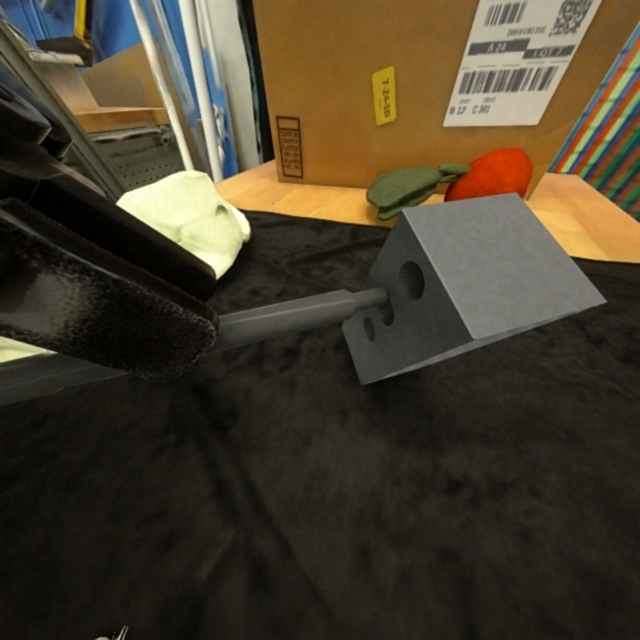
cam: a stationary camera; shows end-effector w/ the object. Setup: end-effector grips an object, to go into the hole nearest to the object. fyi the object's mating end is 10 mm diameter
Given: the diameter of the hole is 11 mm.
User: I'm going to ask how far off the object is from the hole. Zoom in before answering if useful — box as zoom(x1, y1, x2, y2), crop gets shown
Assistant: zoom(270, 240, 410, 380)
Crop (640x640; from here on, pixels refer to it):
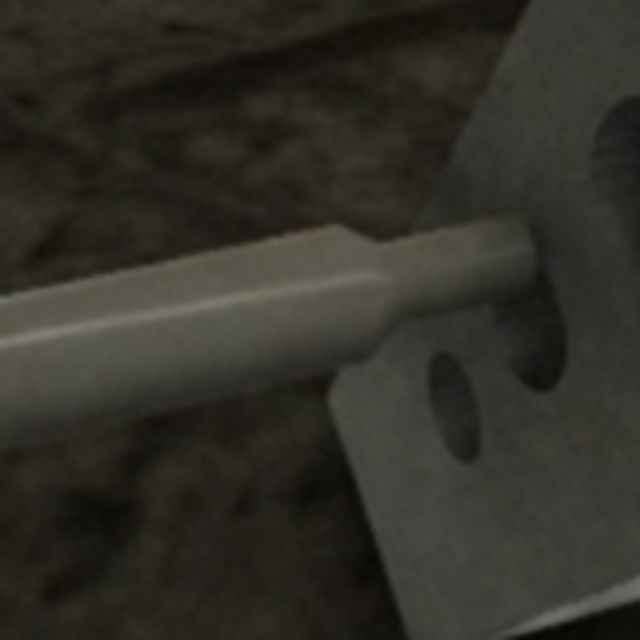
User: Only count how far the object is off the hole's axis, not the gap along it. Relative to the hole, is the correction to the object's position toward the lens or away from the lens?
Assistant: Away from the lens
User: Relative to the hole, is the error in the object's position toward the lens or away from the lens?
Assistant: Toward the lens
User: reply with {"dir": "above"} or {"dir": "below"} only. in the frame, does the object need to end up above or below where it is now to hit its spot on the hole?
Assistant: {"dir": "below"}
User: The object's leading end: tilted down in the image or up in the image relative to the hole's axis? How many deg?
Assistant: 0°
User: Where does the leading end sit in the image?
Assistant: (515, 255)
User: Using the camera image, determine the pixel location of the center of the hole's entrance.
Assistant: (526, 323)
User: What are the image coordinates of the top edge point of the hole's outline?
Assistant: (511, 253)
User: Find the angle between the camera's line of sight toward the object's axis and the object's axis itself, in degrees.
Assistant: 63°
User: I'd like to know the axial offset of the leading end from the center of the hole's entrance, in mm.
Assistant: 2 mm
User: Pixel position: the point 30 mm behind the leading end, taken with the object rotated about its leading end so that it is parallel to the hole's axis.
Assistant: (116, 343)
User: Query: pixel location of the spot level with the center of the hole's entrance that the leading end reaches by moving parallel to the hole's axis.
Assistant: (534, 251)
